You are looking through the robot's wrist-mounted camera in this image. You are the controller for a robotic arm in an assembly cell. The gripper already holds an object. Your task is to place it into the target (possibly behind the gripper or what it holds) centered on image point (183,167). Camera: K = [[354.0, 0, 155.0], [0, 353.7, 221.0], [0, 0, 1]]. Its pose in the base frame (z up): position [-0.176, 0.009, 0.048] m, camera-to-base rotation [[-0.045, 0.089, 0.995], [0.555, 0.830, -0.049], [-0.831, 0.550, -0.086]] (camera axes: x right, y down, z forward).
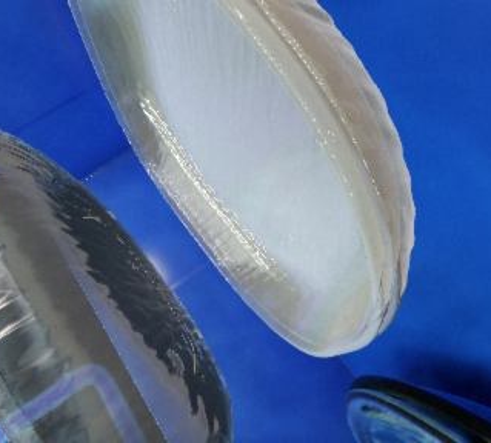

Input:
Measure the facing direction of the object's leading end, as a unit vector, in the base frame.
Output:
[-0.14, -0.08, -0.99]
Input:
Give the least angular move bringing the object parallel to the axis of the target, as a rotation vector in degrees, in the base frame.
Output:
[5, -8, 0]
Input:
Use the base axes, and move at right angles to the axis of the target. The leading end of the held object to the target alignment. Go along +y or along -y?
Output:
-y
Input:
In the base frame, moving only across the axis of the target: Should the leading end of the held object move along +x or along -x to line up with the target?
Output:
-x
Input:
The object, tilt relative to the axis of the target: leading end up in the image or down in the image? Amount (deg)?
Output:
up, 5°
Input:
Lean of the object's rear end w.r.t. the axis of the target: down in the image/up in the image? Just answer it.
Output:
down
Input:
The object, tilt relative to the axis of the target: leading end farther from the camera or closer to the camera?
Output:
closer
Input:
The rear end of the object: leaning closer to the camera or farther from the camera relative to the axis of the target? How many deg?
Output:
farther, 8°
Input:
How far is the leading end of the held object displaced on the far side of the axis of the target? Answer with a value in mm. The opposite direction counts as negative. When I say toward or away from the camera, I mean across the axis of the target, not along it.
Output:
11.0
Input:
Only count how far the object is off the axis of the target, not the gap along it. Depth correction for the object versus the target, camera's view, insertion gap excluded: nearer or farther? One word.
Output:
nearer
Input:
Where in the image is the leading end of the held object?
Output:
(136, 264)
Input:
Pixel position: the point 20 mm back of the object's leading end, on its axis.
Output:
(94, 298)
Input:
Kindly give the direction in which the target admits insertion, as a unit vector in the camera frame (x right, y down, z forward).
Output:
[0.83, -0.55, 0.09]
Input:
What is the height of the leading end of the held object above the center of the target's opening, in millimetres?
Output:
31.4 mm
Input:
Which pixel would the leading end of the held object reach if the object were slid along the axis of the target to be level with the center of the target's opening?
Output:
(207, 217)
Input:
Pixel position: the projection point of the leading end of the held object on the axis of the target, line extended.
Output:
(105, 218)
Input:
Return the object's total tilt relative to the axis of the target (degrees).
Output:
9°
